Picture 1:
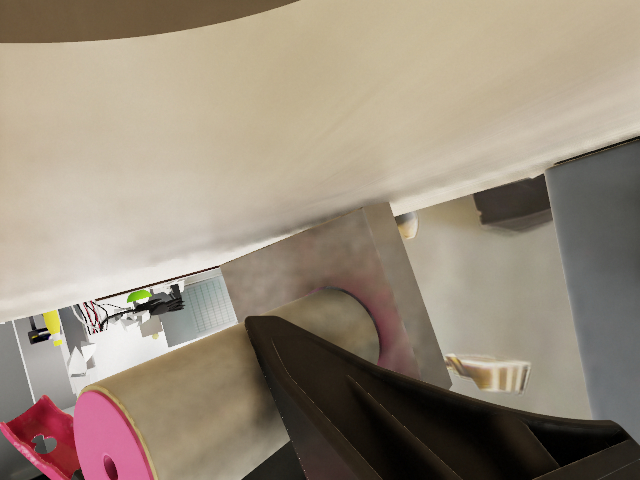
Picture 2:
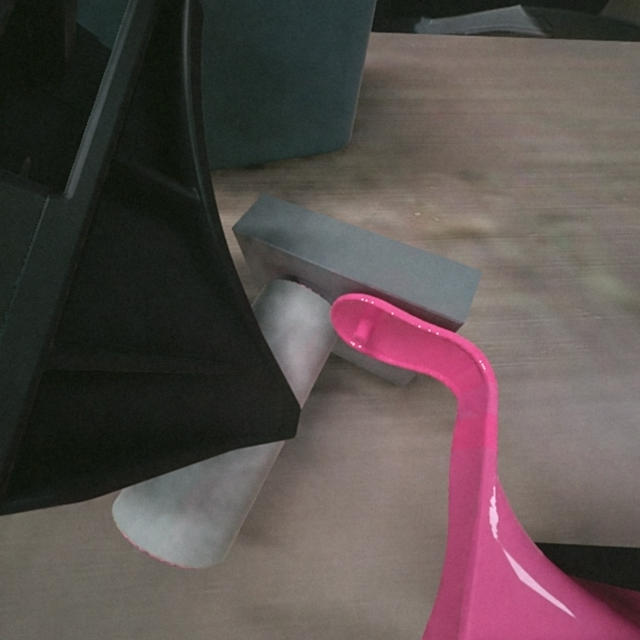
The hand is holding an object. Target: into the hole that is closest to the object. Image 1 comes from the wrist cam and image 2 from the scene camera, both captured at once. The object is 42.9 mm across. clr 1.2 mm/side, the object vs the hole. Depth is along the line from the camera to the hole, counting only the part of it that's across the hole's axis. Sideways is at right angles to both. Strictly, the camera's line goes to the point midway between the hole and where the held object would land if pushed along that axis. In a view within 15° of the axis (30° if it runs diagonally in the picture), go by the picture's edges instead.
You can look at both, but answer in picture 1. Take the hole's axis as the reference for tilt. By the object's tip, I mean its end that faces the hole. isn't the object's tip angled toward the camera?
yes
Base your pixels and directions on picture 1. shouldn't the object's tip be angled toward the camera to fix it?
no
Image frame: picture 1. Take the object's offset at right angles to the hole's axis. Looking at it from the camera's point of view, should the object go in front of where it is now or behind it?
behind
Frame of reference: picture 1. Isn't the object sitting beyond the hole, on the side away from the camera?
No
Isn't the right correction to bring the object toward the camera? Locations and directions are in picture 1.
No
